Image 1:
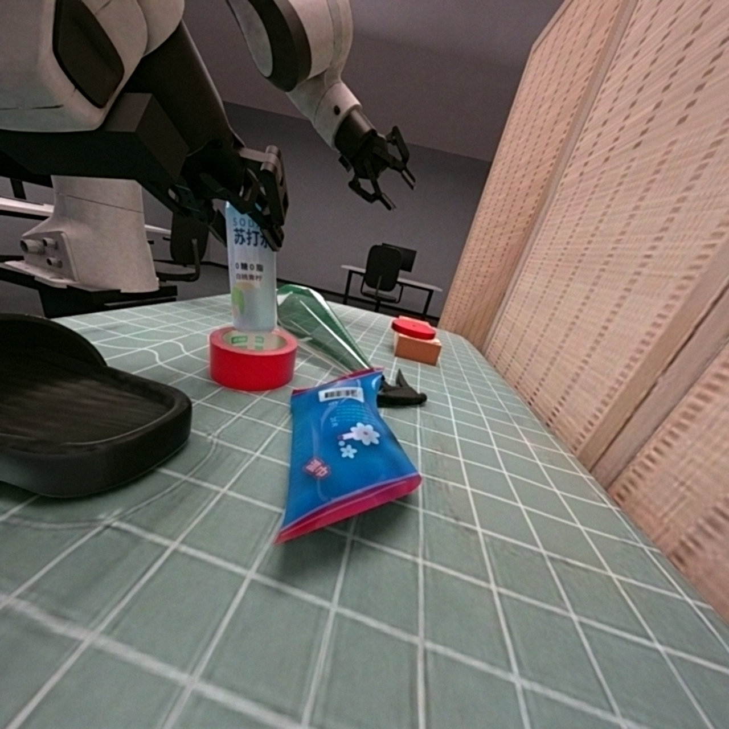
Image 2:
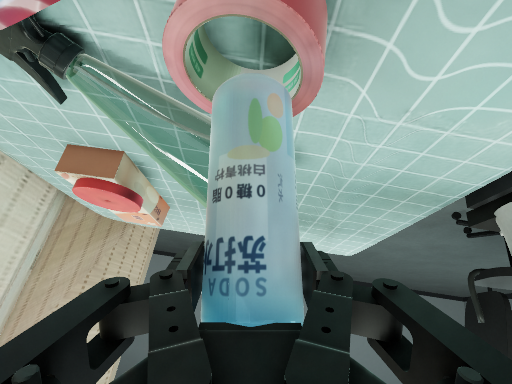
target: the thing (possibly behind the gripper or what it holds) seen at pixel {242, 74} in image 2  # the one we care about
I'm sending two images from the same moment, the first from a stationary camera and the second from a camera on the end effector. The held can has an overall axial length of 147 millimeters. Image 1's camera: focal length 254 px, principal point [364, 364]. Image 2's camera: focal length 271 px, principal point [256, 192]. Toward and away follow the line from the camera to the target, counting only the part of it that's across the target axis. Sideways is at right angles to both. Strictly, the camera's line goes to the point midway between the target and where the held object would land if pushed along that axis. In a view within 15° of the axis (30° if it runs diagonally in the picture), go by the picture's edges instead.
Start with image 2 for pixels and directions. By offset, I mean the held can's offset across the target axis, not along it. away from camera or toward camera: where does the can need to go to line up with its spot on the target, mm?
toward camera, 9.3 mm
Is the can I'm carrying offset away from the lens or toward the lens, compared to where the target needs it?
It's offset away from the lens.
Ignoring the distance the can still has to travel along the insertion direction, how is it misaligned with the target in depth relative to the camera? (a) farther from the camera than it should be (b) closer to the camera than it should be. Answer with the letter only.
a
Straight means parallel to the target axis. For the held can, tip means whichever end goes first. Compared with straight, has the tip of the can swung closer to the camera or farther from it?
closer
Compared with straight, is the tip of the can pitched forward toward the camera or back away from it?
The tip is pitched forward toward the camera.
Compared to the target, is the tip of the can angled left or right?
Left.
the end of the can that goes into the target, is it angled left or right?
left
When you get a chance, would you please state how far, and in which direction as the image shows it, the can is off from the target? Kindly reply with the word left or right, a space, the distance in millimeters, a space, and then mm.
right 8.8 mm
